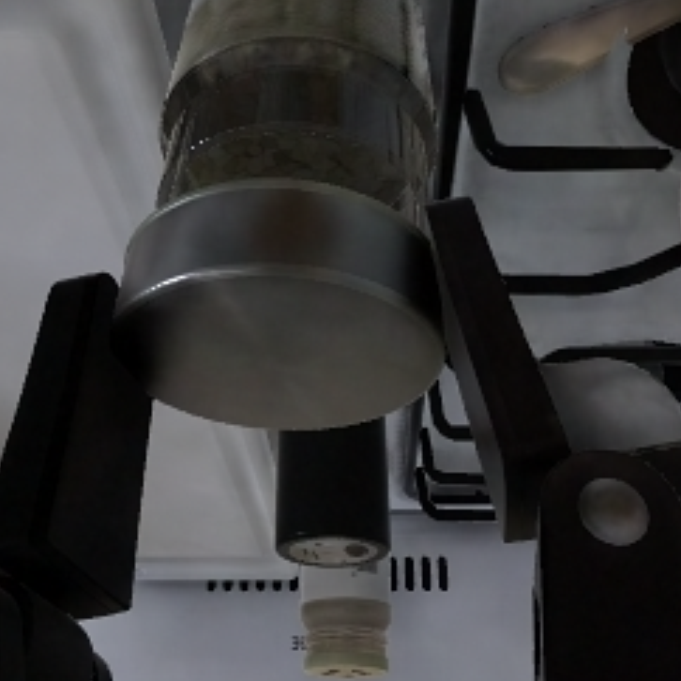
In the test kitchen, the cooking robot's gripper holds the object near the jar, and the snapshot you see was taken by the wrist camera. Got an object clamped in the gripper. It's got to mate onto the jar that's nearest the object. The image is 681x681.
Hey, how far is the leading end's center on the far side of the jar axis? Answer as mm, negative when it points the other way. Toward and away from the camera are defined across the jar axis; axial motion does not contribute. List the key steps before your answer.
Leading end at (284, 280), jar at (294, 225)
Gap along the axis ≈ 3.7 mm
Pushed straight on, it lands at (286, 260)
Its miss has a component of 35.2 px further from the camera
Scale that way ≈ 4.26 px/mm
Offset = 35.2 / 4.26 = 8.3 mm
So: 8.3
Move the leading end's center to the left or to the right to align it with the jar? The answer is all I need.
right
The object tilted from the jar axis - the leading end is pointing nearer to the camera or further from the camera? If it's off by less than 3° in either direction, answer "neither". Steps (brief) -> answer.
If it were straight, the object would be seen about 55° from end-on
It's seen about 56° from end-on
Its tail end leans 56 - 55 = 1° further from the camera, so its leading end points nearer to the camera
So: neither
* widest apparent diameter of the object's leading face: 316 px
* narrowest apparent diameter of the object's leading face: 180 px
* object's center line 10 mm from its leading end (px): (280, 341)
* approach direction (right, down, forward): [0.01, -0.74, 0.67]
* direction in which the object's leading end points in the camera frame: [0.02, -0.76, 0.65]
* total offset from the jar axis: 8.3 mm
